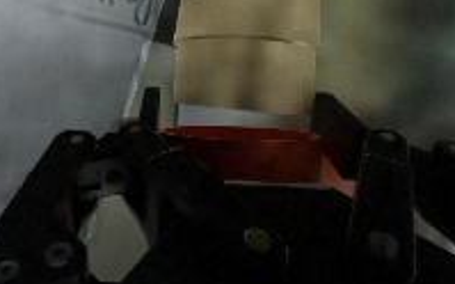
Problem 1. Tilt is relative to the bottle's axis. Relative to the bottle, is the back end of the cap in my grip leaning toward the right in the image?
Yes
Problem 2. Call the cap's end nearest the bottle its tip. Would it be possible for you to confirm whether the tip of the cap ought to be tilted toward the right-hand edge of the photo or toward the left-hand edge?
It ought to be tilted toward the right-hand edge.
